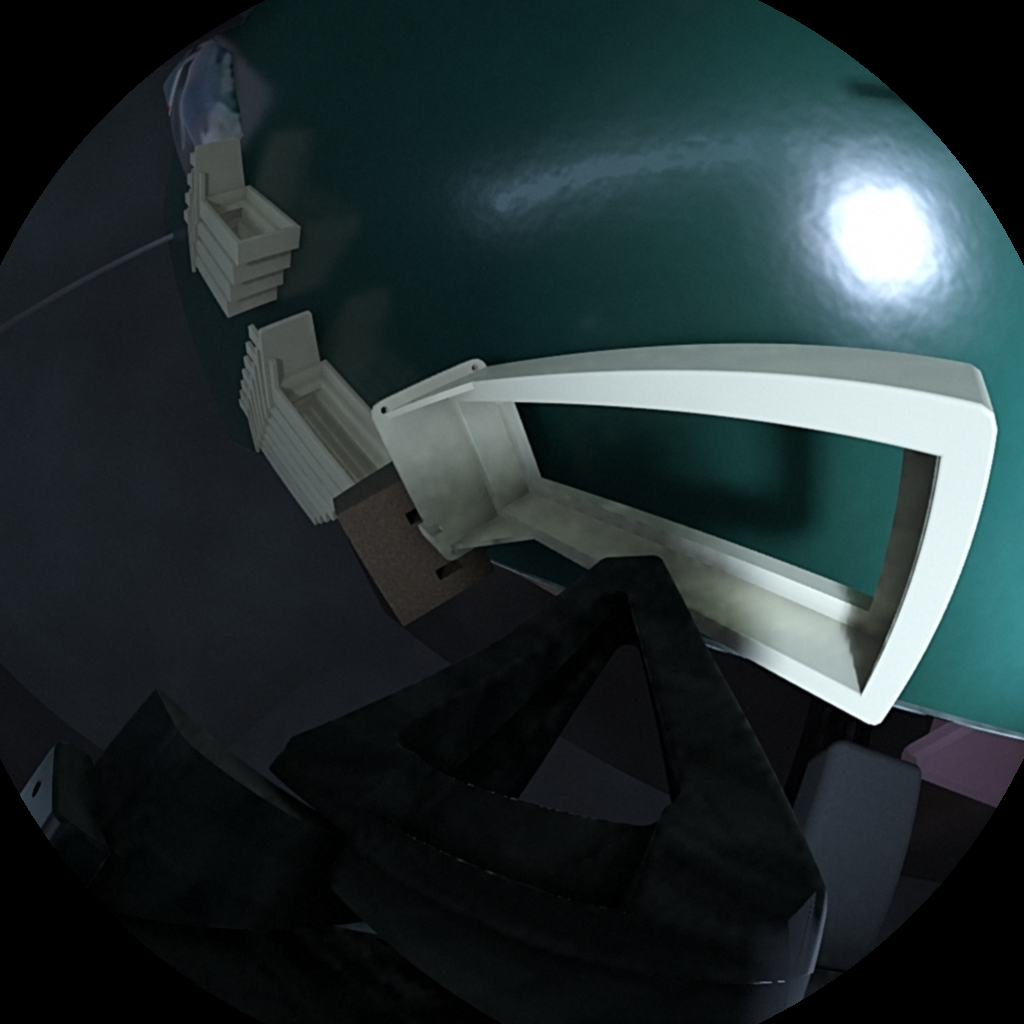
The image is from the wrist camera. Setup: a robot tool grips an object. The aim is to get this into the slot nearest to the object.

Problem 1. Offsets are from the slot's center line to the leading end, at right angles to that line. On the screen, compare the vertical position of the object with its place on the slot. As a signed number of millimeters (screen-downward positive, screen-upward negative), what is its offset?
+3 mm
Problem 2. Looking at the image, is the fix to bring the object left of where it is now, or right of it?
The fix is to bring it left.
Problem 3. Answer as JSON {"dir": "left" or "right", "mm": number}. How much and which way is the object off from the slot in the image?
{"dir": "right", "mm": 3}
